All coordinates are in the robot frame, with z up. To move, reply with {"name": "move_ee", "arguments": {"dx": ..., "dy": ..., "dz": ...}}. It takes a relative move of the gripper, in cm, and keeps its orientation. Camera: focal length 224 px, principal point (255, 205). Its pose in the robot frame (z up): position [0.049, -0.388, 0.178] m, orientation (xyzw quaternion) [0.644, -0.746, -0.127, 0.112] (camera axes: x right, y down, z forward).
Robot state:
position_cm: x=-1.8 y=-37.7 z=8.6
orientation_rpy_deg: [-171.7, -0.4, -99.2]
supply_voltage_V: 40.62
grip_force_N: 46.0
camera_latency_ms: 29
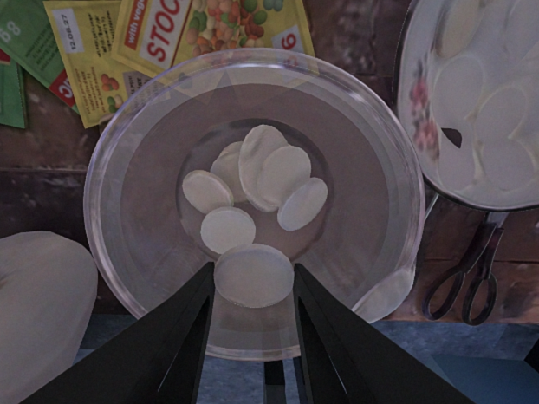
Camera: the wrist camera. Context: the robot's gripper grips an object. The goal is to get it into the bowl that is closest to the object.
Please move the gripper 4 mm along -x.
{"name": "move_ee", "arguments": {"dx": -0.4, "dy": 0.0, "dz": 0.0}}

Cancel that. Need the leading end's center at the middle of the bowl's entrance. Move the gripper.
{"name": "move_ee", "arguments": {"dx": 1.0, "dy": -0.2, "dz": -1.2}}
